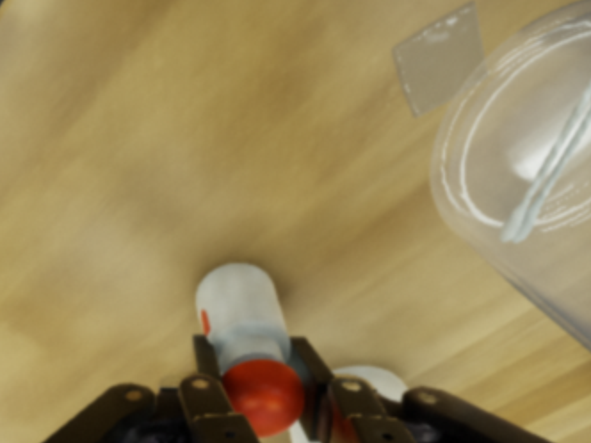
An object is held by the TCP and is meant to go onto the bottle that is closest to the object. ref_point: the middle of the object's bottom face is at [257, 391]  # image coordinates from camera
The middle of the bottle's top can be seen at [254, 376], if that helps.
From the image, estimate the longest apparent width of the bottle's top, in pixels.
65 px
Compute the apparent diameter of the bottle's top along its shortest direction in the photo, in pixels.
47 px
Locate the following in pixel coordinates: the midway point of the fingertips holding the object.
[247, 358]
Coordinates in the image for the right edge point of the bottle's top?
[286, 369]
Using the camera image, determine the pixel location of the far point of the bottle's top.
[259, 398]
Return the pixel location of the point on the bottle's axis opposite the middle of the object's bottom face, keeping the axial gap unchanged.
[256, 385]
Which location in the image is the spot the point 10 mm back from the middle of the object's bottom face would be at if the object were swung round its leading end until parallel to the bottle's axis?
[262, 414]
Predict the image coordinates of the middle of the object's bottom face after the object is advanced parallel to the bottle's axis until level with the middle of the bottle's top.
[255, 383]
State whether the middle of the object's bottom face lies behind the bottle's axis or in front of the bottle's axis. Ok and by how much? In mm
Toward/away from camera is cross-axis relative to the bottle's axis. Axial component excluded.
Behind, 3.2 mm
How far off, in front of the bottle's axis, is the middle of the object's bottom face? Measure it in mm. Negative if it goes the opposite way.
-3.2
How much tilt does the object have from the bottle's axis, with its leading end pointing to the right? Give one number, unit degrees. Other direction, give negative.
1
